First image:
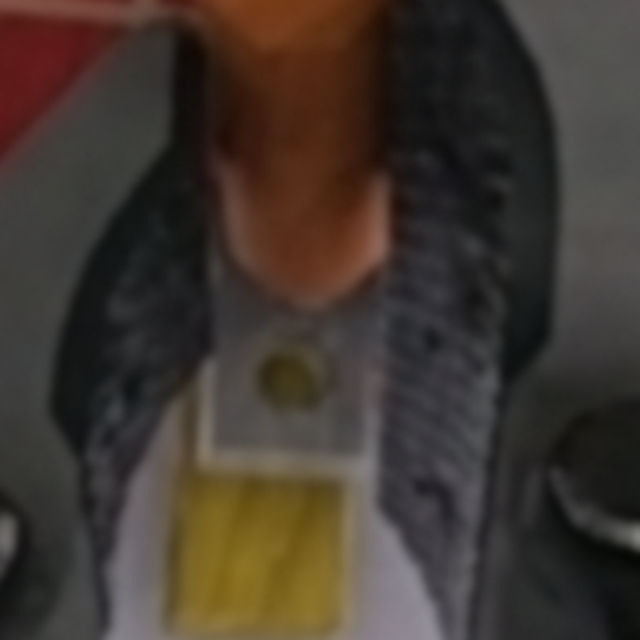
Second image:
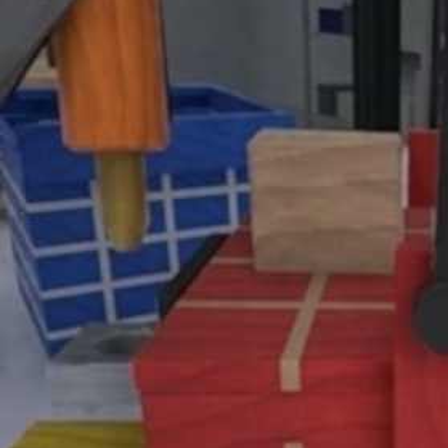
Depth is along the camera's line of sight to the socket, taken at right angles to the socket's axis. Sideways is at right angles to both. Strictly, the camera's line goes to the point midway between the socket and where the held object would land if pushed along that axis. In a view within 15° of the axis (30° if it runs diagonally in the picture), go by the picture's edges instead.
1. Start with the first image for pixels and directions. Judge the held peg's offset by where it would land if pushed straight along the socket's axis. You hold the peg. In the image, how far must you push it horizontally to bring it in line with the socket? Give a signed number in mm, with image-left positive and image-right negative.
-0.8 mm
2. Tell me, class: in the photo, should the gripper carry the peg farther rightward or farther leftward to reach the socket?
It should carry it farther rightward.
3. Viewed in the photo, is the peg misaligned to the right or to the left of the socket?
Left
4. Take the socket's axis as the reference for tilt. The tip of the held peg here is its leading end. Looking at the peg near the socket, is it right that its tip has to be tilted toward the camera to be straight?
Yes
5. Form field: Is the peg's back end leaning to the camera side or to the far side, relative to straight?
The back end leans 5° to the camera side.
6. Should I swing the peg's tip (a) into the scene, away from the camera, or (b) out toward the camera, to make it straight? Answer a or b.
b
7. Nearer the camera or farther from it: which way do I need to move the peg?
Nearer the camera.
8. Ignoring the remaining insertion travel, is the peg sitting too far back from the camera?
Yes.
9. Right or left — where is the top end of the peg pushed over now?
It is pushed over to the left.
